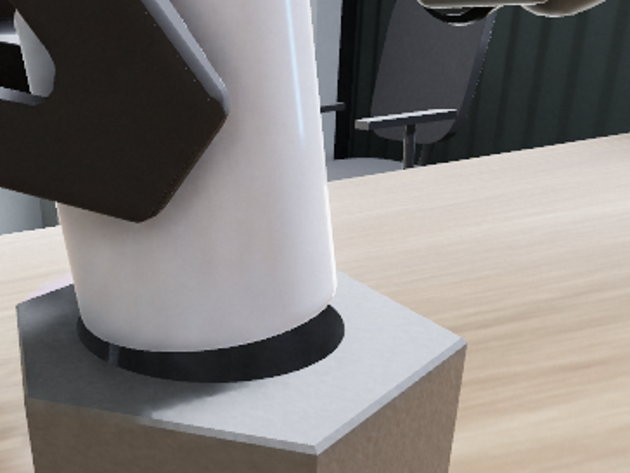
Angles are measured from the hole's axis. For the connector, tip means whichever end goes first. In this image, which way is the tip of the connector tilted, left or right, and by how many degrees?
Right, 7 degrees

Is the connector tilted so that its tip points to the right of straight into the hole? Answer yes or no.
yes

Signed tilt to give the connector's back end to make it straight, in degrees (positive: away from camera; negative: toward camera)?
-2°
